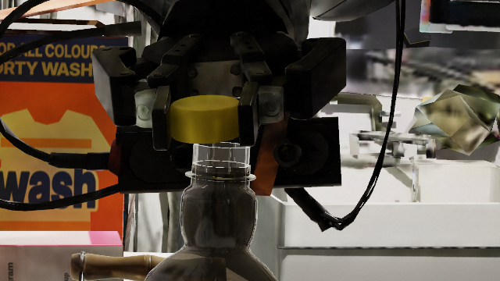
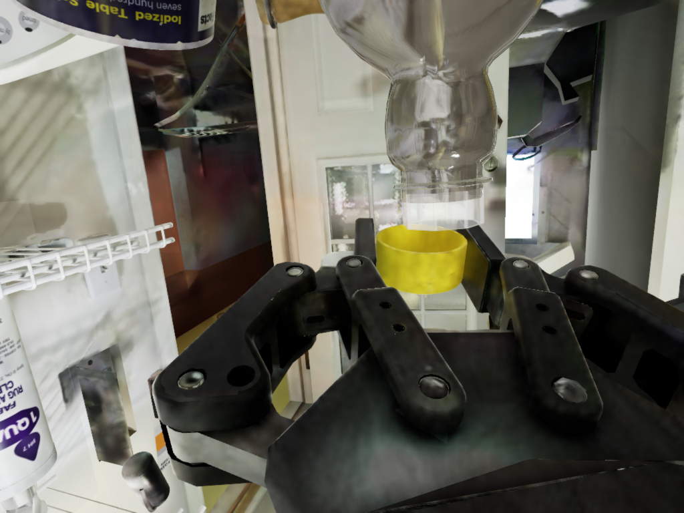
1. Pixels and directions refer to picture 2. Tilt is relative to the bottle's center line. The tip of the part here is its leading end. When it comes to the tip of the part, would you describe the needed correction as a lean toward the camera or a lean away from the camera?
Away

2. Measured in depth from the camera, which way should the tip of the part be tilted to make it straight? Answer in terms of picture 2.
Away from the camera

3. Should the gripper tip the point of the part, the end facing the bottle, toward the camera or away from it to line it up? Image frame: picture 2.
Away from it

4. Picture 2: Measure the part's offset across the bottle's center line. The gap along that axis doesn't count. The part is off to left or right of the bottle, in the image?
Left

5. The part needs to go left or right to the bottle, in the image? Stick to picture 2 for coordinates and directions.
Right

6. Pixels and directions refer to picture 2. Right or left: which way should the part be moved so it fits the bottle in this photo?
right

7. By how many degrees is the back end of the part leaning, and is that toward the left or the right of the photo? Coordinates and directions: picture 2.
6°, toward the left.

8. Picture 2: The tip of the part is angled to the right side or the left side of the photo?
It is angled to the right side.
